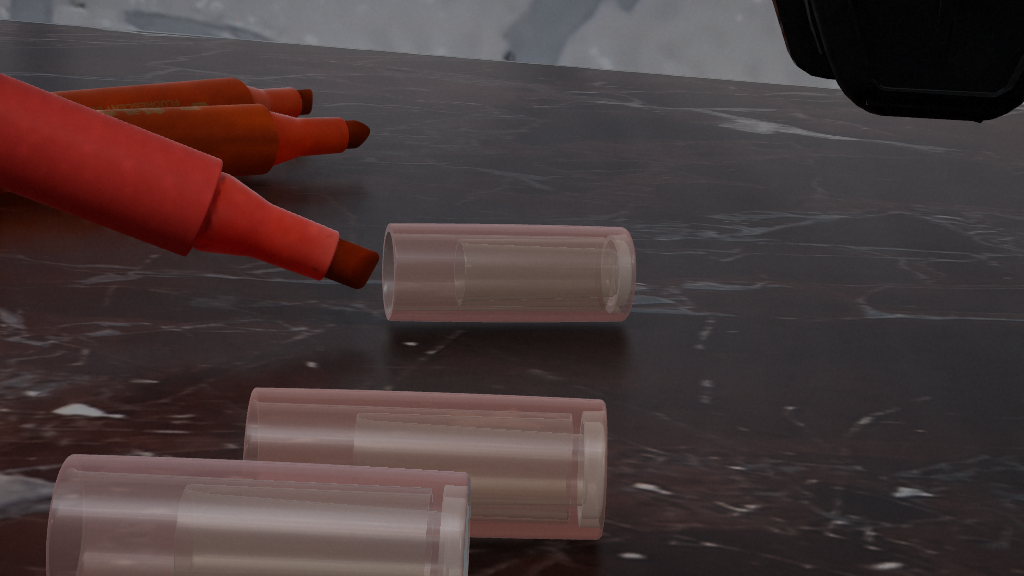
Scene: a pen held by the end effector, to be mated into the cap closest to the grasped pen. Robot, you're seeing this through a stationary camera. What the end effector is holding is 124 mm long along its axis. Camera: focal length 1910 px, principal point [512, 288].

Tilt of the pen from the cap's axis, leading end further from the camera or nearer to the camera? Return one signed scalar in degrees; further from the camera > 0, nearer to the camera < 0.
4
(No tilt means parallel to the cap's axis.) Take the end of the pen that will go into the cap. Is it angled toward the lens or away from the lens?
Away from the lens
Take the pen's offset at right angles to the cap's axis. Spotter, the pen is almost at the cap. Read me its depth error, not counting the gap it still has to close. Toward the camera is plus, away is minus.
+2 mm
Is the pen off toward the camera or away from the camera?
toward the camera
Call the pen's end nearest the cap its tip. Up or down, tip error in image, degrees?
Down 20°
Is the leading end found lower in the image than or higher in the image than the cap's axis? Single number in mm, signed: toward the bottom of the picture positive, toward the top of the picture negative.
0
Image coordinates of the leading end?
[373, 273]
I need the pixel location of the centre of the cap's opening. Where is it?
[388, 272]
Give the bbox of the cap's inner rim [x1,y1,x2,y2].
[383, 233, 393, 310]
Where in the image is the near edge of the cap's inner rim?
[393, 272]
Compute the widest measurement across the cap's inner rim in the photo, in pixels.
77 px
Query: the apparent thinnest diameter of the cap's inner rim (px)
10 px
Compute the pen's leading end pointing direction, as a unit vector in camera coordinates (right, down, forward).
[0.90, 0.35, 0.26]
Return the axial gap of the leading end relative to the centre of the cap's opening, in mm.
2 mm
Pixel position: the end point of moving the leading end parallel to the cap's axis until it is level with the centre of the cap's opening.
[390, 273]
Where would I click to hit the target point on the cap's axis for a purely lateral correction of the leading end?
[372, 272]
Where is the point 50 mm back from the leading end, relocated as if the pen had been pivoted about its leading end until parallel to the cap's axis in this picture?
[19, 271]
